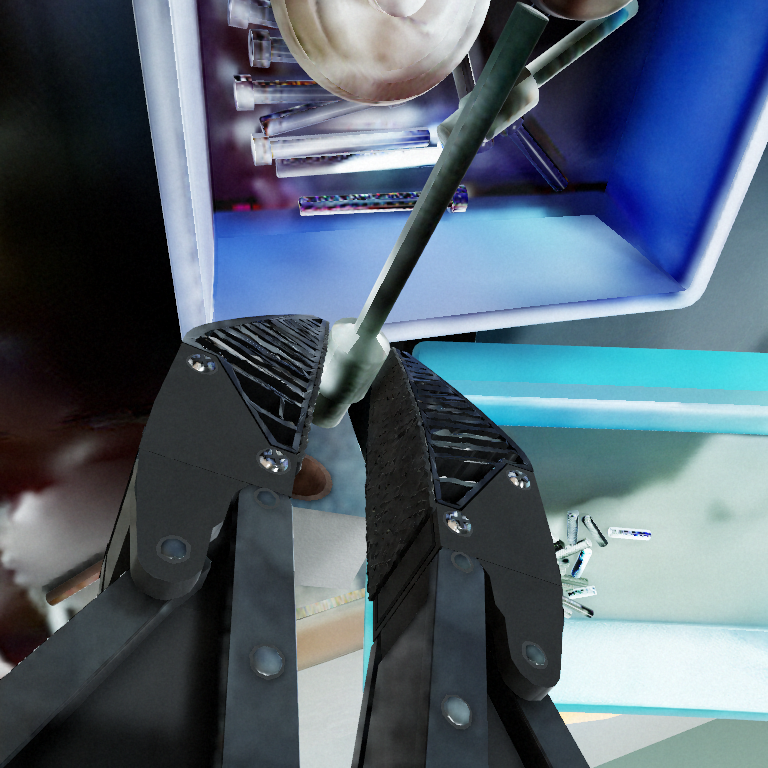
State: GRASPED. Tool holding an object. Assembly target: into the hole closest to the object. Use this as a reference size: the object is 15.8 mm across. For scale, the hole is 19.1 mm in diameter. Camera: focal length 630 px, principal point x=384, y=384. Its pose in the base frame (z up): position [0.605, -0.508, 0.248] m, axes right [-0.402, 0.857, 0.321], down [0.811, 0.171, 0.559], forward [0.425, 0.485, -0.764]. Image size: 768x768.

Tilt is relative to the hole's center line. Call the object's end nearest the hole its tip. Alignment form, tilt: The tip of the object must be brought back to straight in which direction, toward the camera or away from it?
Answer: The tip must be brought back 16° toward the camera.

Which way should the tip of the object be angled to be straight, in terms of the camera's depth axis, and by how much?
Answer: Toward the camera, 16°

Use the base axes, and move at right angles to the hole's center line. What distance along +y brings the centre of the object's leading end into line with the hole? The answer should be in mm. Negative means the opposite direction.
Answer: -1.4

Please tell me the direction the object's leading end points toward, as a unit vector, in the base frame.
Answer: [0.96, 0.09, -0.26]

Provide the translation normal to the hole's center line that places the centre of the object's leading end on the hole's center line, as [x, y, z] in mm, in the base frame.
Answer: [0.0, -1.4, 3.0]

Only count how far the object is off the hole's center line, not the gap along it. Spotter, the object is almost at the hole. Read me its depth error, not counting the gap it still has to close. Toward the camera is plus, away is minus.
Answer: -3.3 mm

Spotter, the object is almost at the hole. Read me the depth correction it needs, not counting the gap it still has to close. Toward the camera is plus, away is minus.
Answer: +3.3 mm

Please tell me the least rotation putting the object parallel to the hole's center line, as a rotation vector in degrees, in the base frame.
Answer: [0, -15, -5]

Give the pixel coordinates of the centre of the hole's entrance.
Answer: x=295, y=473

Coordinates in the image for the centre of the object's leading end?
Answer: x=322, y=412

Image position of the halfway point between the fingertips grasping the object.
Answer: x=351, y=346

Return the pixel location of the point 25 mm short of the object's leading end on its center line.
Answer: x=354, y=352

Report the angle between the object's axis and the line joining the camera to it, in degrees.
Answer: 44

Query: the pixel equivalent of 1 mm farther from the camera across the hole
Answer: 2.0

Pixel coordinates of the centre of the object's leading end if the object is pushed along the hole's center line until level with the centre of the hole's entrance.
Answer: x=297, y=467

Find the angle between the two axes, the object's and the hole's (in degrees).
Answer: 16
